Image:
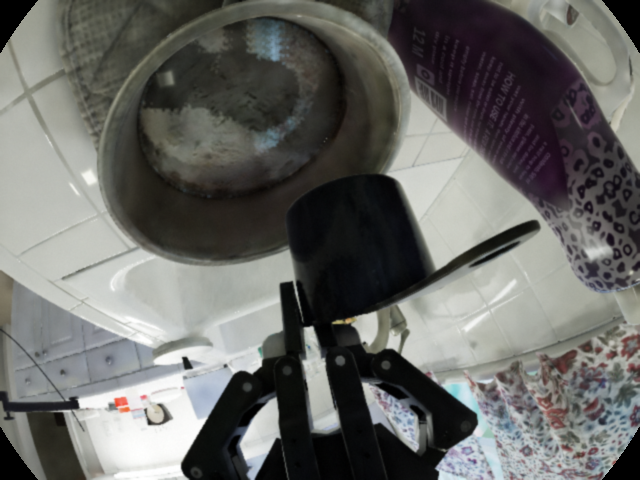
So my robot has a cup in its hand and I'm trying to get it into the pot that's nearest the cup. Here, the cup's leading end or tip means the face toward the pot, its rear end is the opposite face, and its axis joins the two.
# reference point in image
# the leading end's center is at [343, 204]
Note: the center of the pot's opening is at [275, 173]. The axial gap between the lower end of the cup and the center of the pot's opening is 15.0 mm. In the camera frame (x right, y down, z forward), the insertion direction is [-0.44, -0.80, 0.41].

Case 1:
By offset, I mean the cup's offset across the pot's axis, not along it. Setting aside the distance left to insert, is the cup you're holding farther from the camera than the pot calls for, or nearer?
Farther

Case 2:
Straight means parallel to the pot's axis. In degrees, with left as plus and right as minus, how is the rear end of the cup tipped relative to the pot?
+14.0°

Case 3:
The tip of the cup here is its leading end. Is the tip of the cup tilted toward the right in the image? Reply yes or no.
yes

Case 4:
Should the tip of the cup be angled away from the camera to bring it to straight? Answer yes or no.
yes

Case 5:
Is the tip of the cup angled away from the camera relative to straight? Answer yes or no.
no

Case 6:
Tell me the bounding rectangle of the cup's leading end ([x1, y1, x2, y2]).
[285, 170, 399, 228]

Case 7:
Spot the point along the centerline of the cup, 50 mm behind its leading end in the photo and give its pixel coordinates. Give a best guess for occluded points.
[368, 288]

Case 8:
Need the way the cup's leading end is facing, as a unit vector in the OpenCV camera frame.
[-0.24, -0.93, 0.29]

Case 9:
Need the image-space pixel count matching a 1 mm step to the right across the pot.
2.0

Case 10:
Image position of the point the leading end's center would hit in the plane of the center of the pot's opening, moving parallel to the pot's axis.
[331, 186]
